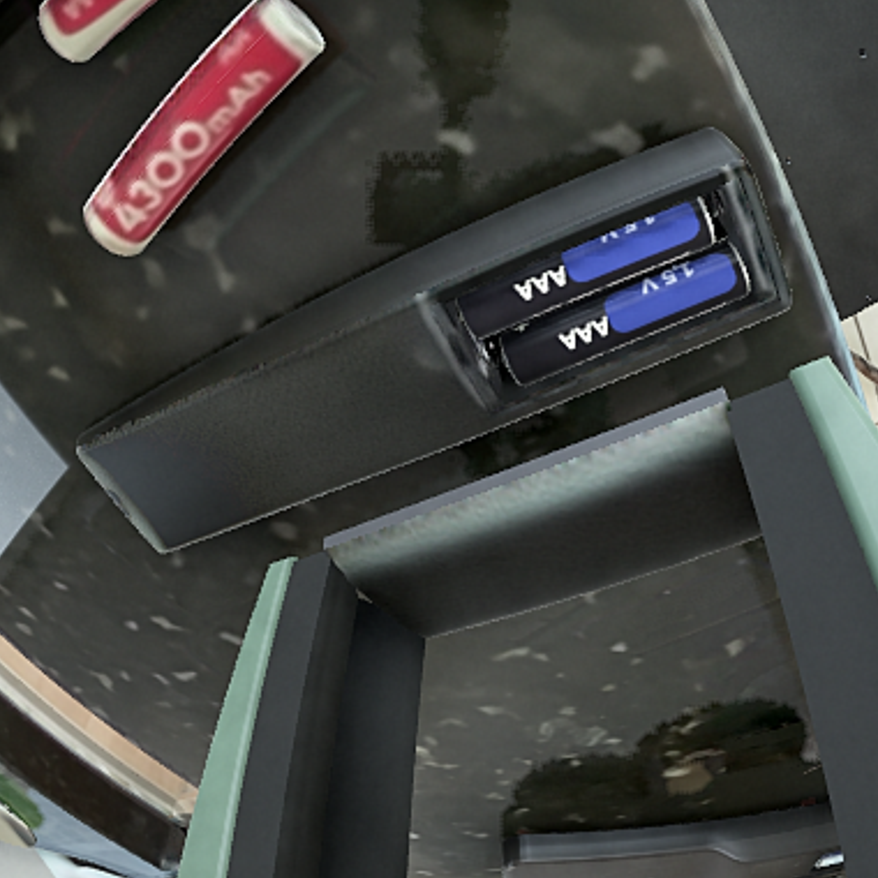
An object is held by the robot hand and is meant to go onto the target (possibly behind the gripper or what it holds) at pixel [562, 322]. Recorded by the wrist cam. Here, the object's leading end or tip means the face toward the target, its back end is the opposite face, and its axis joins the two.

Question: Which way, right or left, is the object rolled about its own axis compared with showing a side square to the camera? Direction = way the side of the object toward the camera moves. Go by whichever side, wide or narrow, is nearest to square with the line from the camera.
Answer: Left
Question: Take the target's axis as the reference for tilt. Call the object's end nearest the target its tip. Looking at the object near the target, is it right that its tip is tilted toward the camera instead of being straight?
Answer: Yes
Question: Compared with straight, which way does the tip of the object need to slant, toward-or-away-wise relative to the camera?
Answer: Away from the camera
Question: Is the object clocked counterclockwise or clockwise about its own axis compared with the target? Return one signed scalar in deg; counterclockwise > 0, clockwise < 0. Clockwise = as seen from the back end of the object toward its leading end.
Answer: 4
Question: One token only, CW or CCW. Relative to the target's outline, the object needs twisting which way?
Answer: CW
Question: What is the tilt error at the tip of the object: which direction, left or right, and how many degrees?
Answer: Right, 3°
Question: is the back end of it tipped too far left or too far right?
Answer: left
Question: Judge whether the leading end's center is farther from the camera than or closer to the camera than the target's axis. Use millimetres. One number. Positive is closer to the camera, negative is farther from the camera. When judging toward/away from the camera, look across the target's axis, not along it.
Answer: -12.2
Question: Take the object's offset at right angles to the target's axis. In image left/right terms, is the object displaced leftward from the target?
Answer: Yes
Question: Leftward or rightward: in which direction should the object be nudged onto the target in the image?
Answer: Rightward
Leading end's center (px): (549, 532)
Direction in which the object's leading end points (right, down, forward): [-0.05, -0.64, 0.77]
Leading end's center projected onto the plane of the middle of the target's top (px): (537, 393)
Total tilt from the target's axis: 11°
